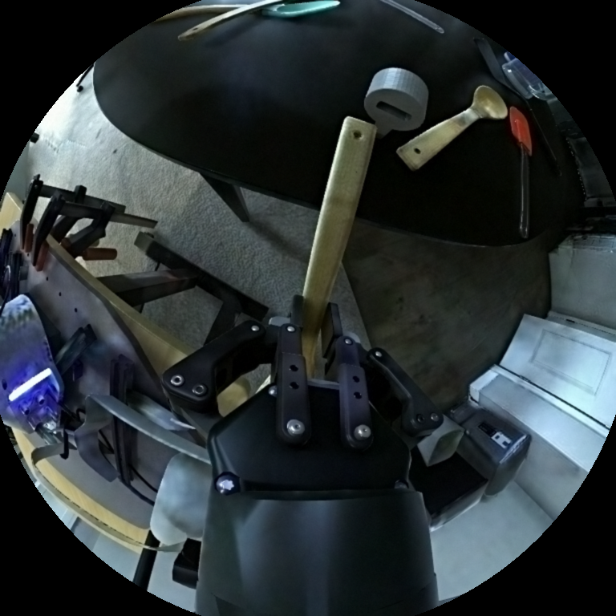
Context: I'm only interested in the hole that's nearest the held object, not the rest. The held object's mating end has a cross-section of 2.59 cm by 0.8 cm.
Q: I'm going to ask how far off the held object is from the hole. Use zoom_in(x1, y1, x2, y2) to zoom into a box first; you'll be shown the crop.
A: zoom_in(290, 70, 470, 250)
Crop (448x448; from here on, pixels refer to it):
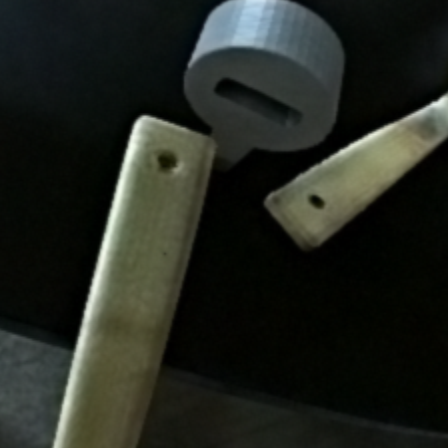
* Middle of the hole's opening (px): (258, 102)
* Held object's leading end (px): (176, 129)
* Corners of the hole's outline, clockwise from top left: (221, 74), (306, 114), (292, 130), (211, 92)
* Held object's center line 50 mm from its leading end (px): (141, 258)
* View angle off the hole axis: 44°
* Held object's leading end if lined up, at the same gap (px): (251, 130)
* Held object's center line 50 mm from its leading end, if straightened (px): (132, 248)
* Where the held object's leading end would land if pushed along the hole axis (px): (186, 102)
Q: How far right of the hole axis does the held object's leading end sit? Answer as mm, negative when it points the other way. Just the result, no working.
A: -21.3
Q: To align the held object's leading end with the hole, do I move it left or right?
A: Right
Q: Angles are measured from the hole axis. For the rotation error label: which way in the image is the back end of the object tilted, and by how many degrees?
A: Right, 3°
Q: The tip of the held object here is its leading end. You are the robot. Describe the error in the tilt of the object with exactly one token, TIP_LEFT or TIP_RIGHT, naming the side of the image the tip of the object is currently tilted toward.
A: TIP_LEFT
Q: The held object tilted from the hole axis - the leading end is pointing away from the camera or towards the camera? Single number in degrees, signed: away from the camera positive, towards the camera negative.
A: -6
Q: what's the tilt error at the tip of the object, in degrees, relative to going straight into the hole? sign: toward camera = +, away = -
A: +6°
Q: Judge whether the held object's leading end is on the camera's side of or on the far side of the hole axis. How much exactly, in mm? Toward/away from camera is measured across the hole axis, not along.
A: Far side, 11.4 mm
